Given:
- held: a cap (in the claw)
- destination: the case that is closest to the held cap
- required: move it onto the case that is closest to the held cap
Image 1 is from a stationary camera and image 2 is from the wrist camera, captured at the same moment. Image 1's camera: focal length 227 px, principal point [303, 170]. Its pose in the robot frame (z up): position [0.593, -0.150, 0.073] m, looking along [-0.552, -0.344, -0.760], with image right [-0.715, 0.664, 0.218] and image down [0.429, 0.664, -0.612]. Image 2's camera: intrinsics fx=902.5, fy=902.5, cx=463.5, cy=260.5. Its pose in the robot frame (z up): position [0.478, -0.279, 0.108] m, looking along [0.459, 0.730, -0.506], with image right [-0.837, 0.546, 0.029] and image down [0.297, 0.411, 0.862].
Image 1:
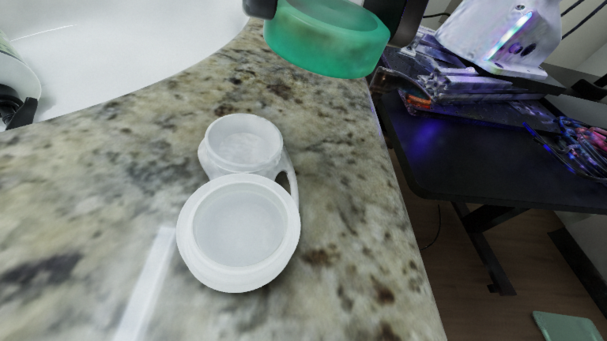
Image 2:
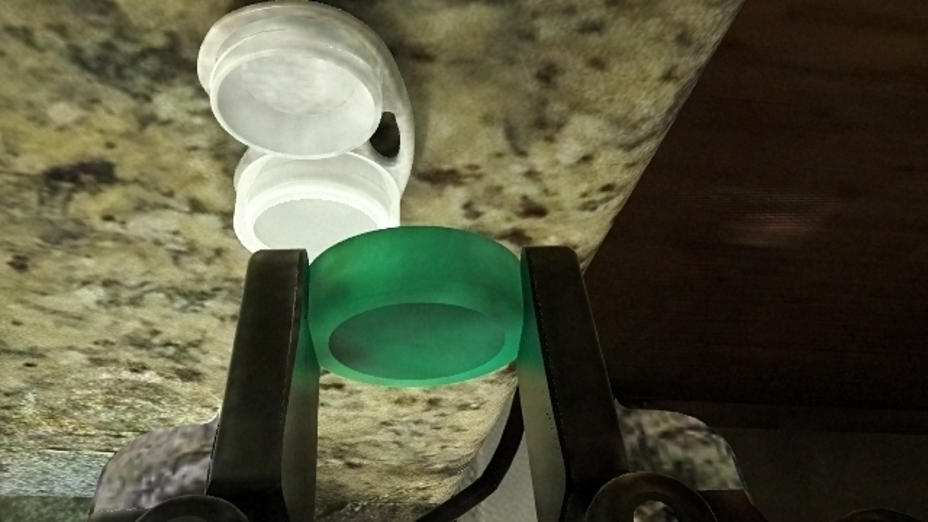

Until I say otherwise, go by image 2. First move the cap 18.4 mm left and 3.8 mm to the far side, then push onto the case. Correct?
Yes. It's already straight, so go ahead.
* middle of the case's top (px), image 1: [245, 137]
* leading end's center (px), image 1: [320, 47]
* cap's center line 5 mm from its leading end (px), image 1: [326, 27]
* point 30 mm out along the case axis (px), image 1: [248, 51]
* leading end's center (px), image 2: [415, 285]
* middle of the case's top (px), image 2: [297, 109]
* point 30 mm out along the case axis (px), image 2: [283, 274]
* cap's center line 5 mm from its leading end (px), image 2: [416, 317]
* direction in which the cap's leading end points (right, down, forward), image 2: [-0.05, -0.86, 0.51]
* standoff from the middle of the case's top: 33.0 mm
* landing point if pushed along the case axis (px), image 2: [415, 101]
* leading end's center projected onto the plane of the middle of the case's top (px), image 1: [296, 136]
